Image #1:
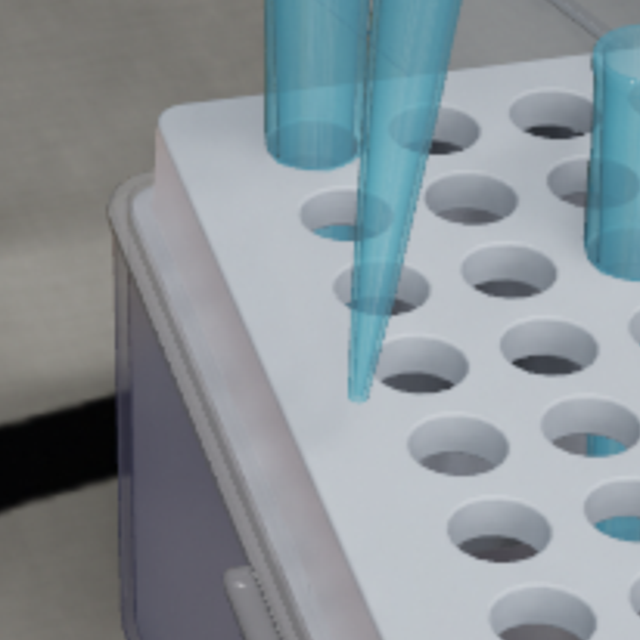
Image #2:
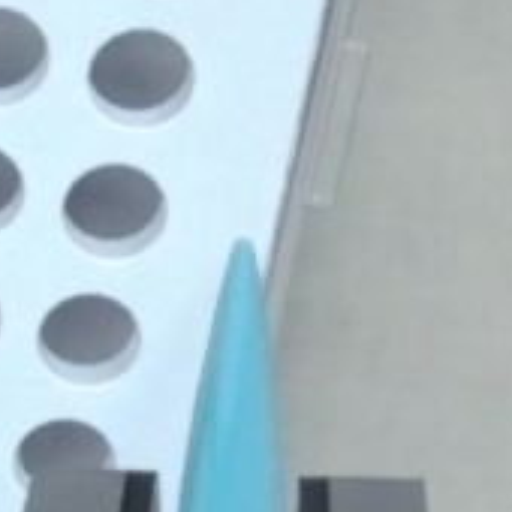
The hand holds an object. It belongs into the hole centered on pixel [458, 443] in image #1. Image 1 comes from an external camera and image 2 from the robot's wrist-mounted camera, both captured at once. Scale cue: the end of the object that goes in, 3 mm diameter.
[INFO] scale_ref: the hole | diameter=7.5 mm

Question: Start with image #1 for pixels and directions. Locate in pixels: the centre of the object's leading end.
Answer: [357, 397]
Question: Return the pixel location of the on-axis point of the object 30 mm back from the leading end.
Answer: [409, 51]
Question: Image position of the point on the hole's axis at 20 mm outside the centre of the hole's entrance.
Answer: [471, 228]
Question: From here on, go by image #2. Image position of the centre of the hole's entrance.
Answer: [113, 213]
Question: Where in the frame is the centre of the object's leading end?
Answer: [243, 246]
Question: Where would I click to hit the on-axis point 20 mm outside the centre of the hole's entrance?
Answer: [126, 329]
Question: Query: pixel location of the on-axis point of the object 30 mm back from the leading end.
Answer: [235, 436]
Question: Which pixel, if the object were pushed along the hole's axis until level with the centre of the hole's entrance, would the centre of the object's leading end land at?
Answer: [235, 207]
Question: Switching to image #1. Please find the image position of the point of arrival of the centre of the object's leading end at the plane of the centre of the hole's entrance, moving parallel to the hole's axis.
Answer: [354, 474]
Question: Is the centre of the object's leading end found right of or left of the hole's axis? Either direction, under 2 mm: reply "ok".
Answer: left
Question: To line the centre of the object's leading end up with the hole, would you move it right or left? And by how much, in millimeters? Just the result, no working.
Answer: right, 7.7 mm
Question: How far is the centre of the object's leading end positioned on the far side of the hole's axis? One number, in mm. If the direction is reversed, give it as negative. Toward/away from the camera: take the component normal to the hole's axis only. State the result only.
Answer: -4.5
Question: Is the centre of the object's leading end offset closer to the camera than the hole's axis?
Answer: yes
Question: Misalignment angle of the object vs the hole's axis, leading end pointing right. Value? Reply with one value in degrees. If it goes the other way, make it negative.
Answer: -4.7
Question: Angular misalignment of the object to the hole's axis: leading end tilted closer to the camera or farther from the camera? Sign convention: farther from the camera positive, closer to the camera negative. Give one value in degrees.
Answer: -2.5
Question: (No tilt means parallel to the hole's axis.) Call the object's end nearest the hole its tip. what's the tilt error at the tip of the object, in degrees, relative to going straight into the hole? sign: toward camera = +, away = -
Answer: +2.5°
